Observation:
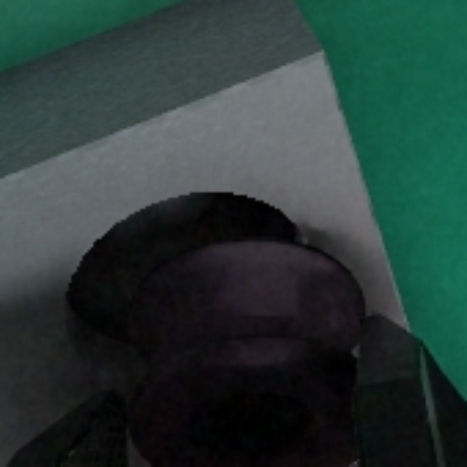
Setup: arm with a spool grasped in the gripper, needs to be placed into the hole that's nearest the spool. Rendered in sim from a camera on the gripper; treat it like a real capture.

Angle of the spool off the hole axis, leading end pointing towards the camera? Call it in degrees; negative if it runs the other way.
7
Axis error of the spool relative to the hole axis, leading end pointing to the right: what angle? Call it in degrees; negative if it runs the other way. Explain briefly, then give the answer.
Leading end at (247, 315)
10 mm back along its center line: (251, 380)
If it were straight, that would be at (266, 370)
The difference has a component of 17.3 px to the left
At about 7.66 px/mm, that's 17.3 / 7.66 = 2.3 mm
Its rear end leans asin(2.3 / 10) = 13° that way, so its leading end points to the right
Final answer: 13
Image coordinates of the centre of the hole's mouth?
(193, 298)
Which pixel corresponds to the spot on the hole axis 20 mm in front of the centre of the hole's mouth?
(225, 409)
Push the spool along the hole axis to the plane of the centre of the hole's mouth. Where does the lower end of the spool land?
(238, 290)
